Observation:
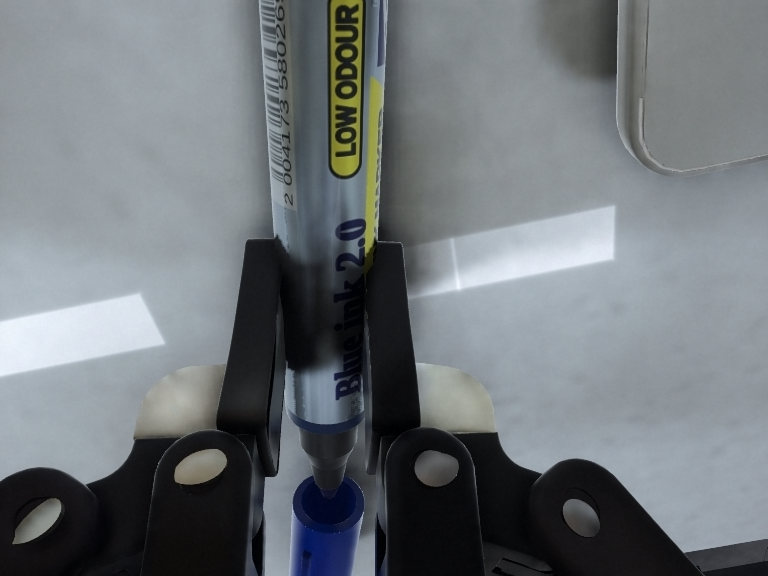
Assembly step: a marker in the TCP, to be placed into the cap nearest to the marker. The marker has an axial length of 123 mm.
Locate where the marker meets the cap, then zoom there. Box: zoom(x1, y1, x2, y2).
zoom(240, 410, 370, 540)
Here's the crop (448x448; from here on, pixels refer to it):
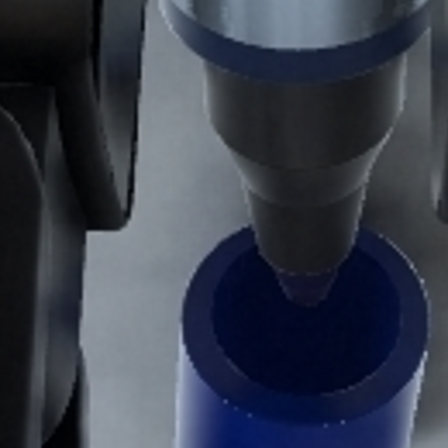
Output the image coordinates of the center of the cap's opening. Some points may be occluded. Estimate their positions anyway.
(307, 311)
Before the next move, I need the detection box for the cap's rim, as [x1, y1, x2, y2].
[210, 233, 401, 395]
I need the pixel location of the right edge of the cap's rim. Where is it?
(402, 320)
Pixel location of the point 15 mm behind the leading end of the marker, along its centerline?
(305, 154)
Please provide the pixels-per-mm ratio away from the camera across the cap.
11.9
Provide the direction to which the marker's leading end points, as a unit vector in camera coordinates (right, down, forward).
[-0.05, 0.85, 0.53]
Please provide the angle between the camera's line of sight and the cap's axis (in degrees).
37.3
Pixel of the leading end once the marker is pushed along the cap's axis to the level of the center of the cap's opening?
(305, 309)
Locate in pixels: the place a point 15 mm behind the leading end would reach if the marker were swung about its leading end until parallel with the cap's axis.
(323, 155)
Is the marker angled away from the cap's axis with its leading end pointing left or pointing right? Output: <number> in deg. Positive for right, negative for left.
4.7
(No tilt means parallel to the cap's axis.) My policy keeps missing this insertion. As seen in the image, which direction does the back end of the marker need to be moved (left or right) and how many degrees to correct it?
Right, 4.7 degrees
